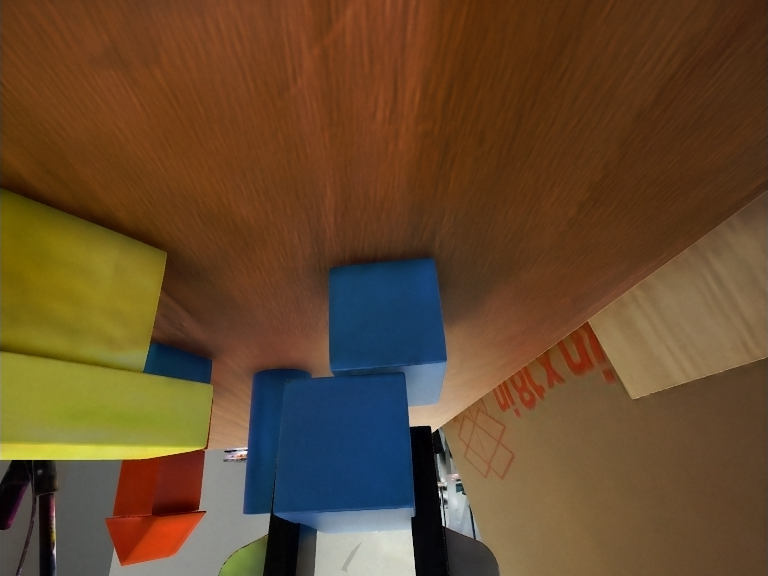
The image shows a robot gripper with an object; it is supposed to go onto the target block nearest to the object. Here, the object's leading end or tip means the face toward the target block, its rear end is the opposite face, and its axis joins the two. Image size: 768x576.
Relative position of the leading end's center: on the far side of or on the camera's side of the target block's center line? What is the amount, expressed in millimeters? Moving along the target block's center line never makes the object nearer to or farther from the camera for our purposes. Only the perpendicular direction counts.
Far side, 2 mm
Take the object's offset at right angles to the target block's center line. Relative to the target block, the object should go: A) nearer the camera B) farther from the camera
A
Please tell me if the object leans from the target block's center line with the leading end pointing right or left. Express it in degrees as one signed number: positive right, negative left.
1
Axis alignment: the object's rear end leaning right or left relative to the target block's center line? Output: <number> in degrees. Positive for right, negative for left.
-1
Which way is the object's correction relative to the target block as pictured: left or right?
Right
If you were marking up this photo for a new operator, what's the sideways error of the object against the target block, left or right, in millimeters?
Left, 11 mm
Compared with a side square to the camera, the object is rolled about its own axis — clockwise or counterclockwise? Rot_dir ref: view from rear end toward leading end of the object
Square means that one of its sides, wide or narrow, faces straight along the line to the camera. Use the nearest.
Counterclockwise
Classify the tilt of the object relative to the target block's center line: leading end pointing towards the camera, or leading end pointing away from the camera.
Away
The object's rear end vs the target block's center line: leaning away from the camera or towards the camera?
Towards
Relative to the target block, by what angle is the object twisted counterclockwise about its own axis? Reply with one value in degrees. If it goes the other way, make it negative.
-1
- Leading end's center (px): (359, 412)
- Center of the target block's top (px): (395, 391)
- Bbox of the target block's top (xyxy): [327, 361, 449, 410]
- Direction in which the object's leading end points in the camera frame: [-0.04, -0.83, 0.56]
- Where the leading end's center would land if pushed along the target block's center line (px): (358, 395)
